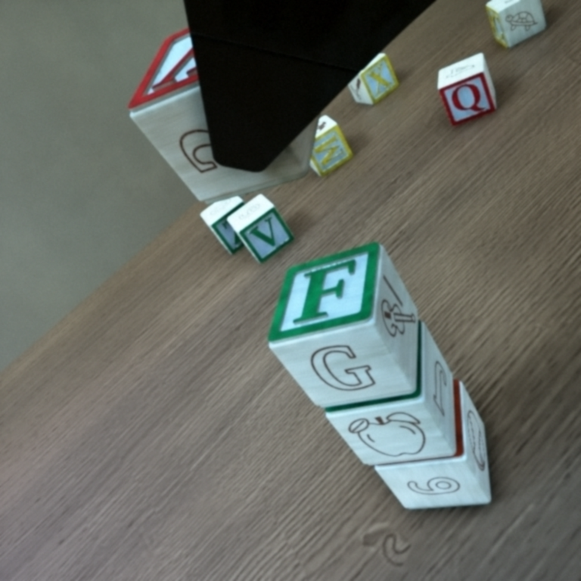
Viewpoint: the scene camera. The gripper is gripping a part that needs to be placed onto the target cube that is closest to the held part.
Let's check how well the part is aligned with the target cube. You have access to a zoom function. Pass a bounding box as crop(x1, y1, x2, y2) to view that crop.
crop(160, 60, 510, 410)
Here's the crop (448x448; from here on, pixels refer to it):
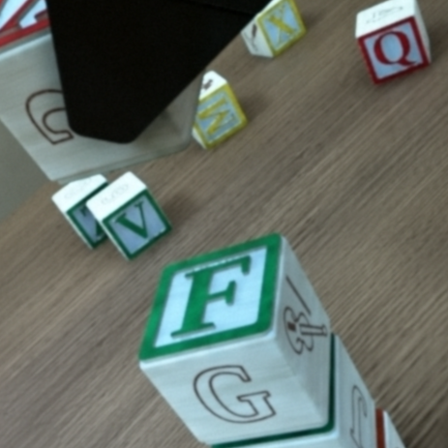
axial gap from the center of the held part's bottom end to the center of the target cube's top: 34.1 mm
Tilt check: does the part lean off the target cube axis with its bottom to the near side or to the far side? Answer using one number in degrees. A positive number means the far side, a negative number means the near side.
10
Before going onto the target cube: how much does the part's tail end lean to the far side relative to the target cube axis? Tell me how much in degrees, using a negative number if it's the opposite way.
-10
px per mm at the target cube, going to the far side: 2.8
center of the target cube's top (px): [210, 294]
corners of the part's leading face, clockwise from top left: [91, 93], [210, 50], [189, 149], [56, 187]
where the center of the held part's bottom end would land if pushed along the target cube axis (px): [212, 244]
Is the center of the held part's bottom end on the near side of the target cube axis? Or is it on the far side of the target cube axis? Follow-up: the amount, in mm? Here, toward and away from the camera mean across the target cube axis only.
far side, 16.1 mm
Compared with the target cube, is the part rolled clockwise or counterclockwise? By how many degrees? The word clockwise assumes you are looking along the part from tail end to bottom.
clockwise, 4°
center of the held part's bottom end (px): [134, 118]
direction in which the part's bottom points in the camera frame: [0.46, 0.58, 0.67]
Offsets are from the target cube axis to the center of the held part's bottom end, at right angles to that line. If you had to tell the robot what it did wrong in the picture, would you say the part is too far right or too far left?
I'd say it's too far right.
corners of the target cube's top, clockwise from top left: [163, 266], [281, 230], [269, 330], [135, 361]
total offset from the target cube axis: 17.2 mm
